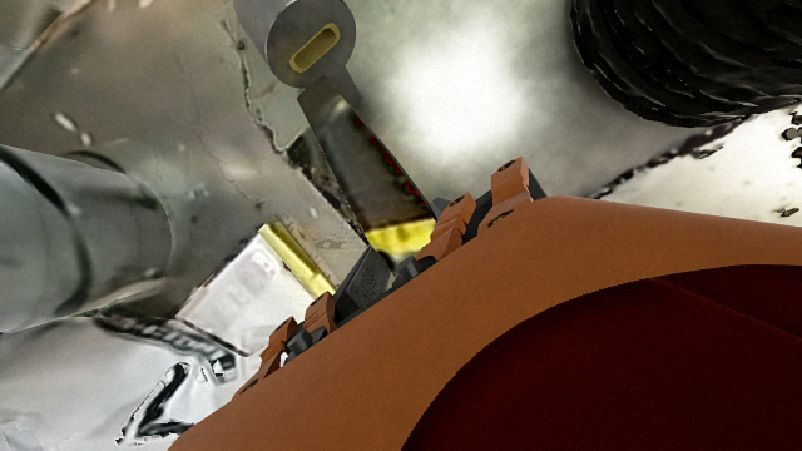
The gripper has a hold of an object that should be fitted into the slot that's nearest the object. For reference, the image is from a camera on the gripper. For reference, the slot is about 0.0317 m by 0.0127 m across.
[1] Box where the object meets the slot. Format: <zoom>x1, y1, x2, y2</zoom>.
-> <zoom>210, 0, 480, 270</zoom>
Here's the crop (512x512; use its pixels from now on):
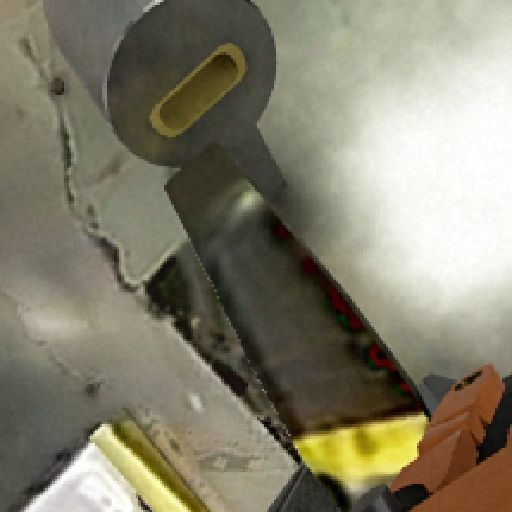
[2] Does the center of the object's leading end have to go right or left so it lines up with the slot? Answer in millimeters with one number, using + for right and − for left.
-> 16.1
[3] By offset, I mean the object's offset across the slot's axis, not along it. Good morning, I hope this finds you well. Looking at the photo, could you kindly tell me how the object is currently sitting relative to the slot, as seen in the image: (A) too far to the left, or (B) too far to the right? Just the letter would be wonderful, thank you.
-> A
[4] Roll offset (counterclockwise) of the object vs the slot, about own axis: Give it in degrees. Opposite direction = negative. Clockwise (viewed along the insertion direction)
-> 0
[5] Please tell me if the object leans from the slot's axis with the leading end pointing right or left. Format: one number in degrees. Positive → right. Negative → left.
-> 1
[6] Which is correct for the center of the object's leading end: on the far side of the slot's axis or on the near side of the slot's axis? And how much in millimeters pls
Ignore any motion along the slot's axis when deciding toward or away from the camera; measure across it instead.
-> 12.7 mm to the far side
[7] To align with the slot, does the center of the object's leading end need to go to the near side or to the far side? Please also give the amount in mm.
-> 12.7 mm to the near side
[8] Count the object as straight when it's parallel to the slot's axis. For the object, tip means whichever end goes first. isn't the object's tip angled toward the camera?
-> no
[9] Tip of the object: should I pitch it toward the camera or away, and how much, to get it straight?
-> Toward, 6°
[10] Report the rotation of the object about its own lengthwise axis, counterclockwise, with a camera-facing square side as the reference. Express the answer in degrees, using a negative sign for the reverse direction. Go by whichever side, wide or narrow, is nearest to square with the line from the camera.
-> 10
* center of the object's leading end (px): (196, 170)
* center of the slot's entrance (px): (198, 93)
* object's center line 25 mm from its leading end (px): (229, 222)
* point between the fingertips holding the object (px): (380, 446)
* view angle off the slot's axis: 49°
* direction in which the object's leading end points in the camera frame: [-0.54, -0.83, 0.13]
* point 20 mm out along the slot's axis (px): (230, 140)
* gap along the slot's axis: 12.0 mm
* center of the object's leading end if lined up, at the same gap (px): (218, 121)
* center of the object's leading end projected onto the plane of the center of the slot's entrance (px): (178, 144)
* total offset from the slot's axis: 20.5 mm
